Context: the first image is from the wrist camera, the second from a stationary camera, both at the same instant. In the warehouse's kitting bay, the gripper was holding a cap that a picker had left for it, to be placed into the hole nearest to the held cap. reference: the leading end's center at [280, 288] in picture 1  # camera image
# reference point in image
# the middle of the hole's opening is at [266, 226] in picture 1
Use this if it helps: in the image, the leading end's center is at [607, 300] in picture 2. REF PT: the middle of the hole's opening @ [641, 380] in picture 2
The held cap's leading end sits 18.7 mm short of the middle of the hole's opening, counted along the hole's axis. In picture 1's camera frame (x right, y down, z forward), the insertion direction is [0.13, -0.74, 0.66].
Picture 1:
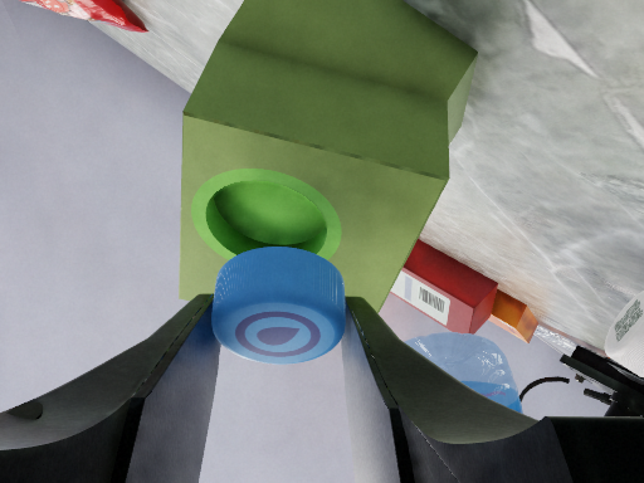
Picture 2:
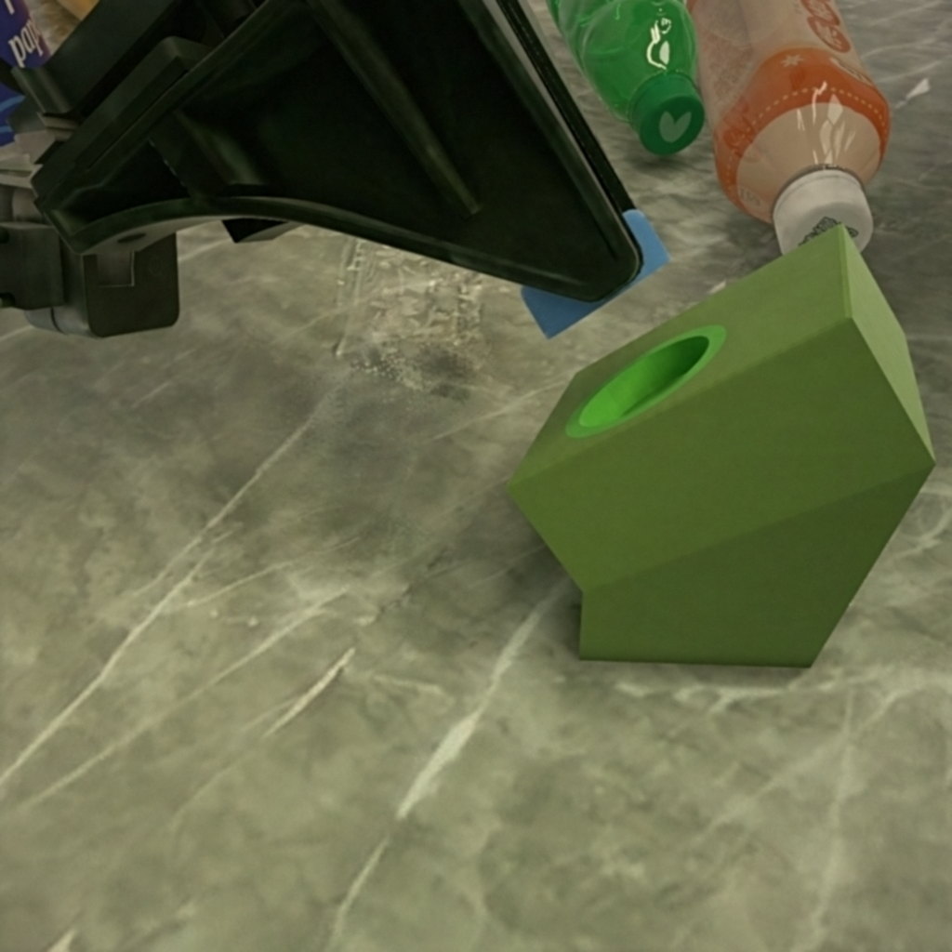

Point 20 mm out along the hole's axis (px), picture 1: [250, 283]
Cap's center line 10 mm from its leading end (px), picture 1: [278, 321]
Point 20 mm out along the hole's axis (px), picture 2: [594, 308]
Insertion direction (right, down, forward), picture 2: [0.59, 0.77, 0.24]
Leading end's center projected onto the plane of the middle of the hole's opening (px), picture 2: [651, 365]
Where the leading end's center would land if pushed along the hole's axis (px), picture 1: [292, 234]
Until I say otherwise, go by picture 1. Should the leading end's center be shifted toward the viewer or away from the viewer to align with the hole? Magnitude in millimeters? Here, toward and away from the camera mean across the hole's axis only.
1 mm toward
